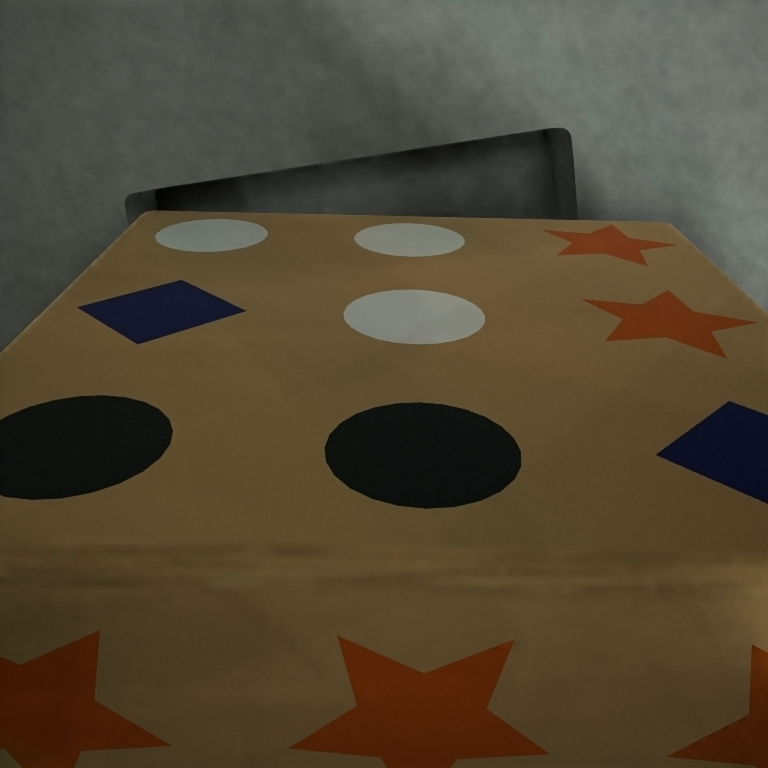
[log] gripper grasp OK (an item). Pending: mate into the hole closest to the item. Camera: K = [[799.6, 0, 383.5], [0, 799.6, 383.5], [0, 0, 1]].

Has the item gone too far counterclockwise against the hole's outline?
No
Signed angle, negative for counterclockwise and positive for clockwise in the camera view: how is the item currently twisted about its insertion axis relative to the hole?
9.6°
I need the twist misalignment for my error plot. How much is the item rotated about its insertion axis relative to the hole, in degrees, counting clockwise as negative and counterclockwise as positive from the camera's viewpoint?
-9.6°
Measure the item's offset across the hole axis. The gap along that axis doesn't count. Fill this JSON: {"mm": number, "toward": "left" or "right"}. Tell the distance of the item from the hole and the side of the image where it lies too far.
{"mm": 2.7, "toward": "right"}
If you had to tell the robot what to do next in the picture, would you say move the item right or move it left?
I'd say move it left.
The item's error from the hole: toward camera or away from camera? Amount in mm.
Away from camera, 3.0 mm.
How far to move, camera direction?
3.0 mm toward the camera.
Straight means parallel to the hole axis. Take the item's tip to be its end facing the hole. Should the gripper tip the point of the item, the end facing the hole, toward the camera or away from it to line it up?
Away from it
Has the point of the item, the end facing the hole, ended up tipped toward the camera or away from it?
Toward the camera
